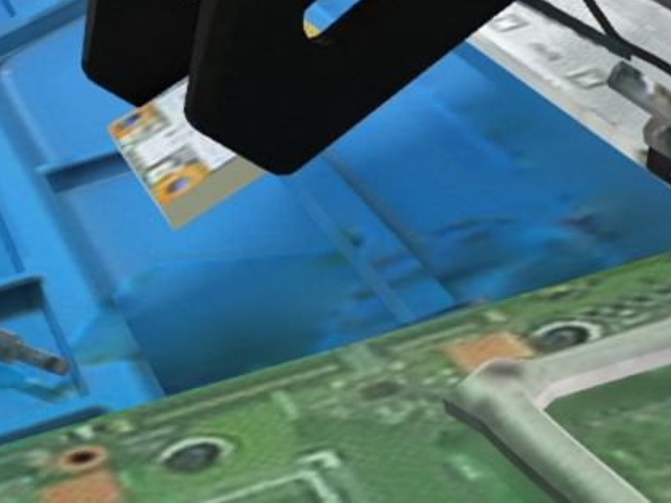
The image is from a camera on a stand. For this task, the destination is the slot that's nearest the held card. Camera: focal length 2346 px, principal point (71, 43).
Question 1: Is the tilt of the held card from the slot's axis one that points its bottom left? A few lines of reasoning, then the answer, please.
Bottom at (243, 127)
10 mm back along its center line: (206, 57)
If it were straight, that would be at (225, 49)
The difference has a component of 20.6 px left
At about 8.5 px/mm, that's 20.6 / 8.5 = 2.4 mm
Its top leans asin(2.4 / 10) = 14° that way, so its bottom points right
So: no
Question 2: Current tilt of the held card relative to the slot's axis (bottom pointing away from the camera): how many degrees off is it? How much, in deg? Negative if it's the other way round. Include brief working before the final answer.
If it were straight, the held card would be seen about 69° from end-on
It's seen about 68° from end-on
Its top leans 69 - 68 = 1° closer to the camera, so its bottom points farther from the camera
So: 1
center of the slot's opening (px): (240, 282)
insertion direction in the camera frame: [0.23, 0.92, 0.31]
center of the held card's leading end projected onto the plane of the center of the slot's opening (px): (277, 277)
